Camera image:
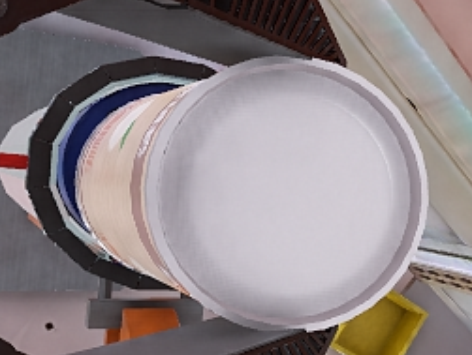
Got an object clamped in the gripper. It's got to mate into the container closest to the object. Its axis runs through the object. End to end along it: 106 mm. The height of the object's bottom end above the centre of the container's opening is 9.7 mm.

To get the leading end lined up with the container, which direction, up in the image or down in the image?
Up

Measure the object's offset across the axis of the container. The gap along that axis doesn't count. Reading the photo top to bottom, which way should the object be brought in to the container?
Toward the top

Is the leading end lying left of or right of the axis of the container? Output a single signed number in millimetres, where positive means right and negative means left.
+2.5

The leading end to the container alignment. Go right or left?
Left

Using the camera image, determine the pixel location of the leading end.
(186, 186)

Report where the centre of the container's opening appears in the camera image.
(171, 175)

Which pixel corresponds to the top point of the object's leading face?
(181, 92)

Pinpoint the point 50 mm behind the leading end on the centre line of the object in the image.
(230, 190)

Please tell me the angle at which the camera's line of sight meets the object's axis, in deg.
13 degrees

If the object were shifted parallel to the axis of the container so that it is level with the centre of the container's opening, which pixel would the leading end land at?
(179, 186)

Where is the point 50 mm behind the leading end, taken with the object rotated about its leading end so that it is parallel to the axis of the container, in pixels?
(229, 192)

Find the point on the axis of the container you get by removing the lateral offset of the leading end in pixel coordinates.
(177, 176)
